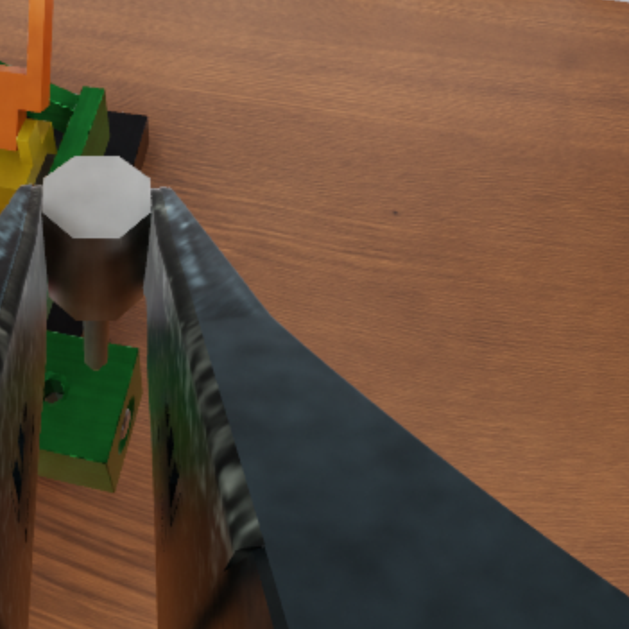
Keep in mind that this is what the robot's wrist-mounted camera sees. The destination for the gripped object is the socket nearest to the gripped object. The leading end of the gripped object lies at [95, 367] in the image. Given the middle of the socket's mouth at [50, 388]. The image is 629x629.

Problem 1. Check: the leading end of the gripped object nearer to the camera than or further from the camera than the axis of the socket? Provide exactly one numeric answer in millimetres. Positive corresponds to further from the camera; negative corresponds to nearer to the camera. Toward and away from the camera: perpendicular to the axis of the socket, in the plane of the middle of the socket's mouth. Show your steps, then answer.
Bottom at [95, 367], socket at [50, 388]
Gap along the axis ≈ 19.8 mm
Pushed straight in, it lands at [103, 402]
Its miss has a component of 27.1 px nearer to the camera
Scale that way ≈ 4.18 px/mm
Offset = 27.1 / 4.18 = 6.5 mm
Final answer: -6.5

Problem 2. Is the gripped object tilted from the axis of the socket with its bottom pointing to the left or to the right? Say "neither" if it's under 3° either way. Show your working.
Bottom at [95, 367]
50 mm back along its center line: [96, 212]
If it were straight, that would be at [64, 218]
The difference has a component of 32.4 px to the right
At about 7.54 px/mm, that's 32.4 / 7.54 = 4.3 mm
Its tail end leans asin(4.3 / 50) = 5° that way, so its bottom points to the left
Final answer: Left

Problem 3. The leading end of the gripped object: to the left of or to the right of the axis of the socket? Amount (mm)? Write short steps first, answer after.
Bottom at [95, 367], socket at [50, 388]
Gap along the axis ≈ 19.8 mm
Pushed straight in, it lands at [103, 402]
Its miss has a component of 47.1 px to the right
Scale that way ≈ 4.75 px/mm
Offset = 47.1 / 4.75 = 9.9 mm
Final answer: 9.9 mm right

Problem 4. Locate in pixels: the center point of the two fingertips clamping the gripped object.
[96, 219]

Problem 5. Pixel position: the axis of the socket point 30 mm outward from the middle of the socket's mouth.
[28, 329]

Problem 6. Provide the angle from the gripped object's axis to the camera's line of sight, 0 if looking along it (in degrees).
24
